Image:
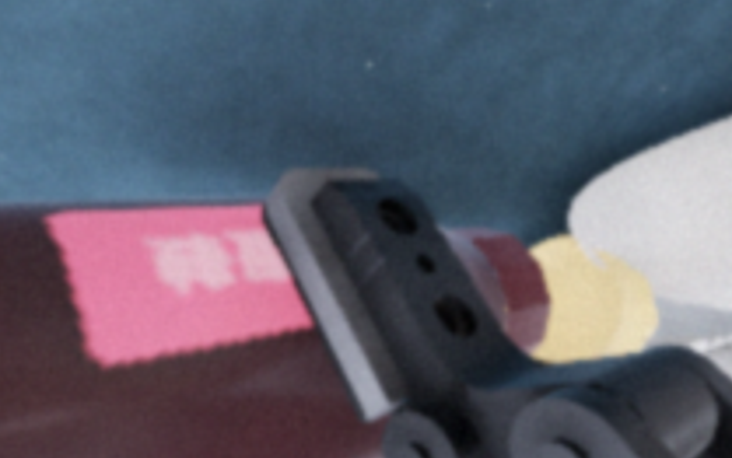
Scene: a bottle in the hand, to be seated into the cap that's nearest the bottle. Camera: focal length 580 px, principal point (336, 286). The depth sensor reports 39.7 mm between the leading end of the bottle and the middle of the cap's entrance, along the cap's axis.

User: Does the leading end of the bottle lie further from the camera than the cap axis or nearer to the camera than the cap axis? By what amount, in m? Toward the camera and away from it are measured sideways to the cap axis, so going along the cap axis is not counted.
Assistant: nearer, 0.0083 m
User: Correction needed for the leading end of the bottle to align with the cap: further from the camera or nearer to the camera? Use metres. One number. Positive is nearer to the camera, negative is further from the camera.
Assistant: -0.0083
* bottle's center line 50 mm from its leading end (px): (333, 331)
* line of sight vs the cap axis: 36.3°
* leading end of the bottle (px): (485, 299)
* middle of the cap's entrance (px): (556, 304)
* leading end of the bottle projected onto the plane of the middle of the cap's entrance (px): (578, 315)
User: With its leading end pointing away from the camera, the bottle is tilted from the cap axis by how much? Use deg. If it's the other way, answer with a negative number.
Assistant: 6.9
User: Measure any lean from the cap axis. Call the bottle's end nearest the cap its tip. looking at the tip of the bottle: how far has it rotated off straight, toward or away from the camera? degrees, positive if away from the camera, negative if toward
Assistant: +6.9°
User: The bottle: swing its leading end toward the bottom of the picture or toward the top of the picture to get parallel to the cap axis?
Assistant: down
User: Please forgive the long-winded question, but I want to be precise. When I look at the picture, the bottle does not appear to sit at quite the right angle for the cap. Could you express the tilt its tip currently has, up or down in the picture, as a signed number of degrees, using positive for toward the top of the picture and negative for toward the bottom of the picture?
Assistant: +13.4°
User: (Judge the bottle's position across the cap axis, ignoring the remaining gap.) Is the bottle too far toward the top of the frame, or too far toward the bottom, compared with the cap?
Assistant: Too far toward the bottom
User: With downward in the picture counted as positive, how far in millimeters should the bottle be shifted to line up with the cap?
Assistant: -2.1 mm
